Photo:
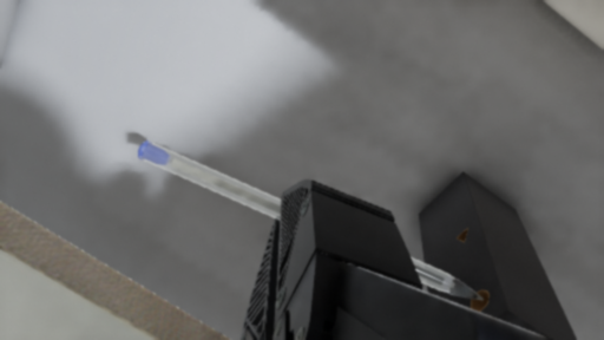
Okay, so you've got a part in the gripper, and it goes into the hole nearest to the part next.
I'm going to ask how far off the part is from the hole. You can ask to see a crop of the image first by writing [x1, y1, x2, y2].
[410, 220, 530, 340]
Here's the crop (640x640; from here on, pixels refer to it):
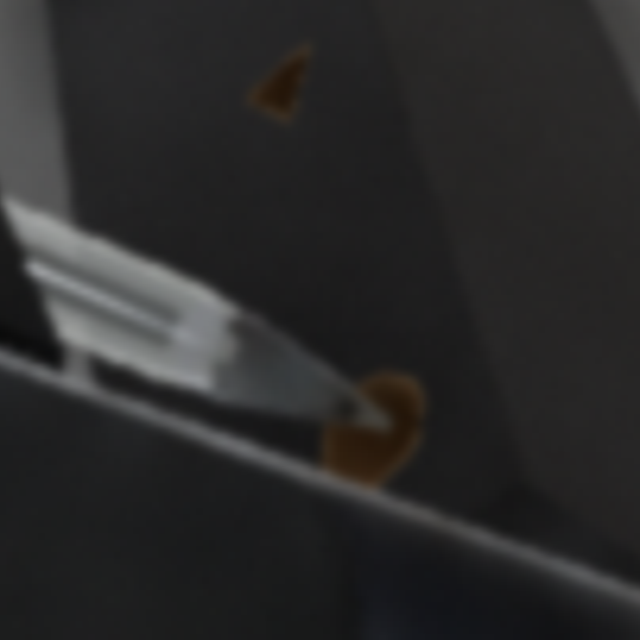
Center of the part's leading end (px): [387, 423]
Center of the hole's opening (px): [371, 432]
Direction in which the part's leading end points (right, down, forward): [0.91, 0.41, 0.03]
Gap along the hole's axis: 2.2 mm
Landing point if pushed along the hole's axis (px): [409, 438]
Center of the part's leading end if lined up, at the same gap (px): [349, 417]
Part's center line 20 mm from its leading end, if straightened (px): [174, 280]
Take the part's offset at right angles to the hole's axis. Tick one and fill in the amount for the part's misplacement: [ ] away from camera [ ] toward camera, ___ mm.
Toward camera, 4.0 mm
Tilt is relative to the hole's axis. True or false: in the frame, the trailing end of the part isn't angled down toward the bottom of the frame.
False
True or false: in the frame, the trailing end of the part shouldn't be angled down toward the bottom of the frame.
True
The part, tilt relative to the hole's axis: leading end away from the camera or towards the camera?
Towards
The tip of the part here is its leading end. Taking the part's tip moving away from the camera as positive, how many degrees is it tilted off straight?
-7°
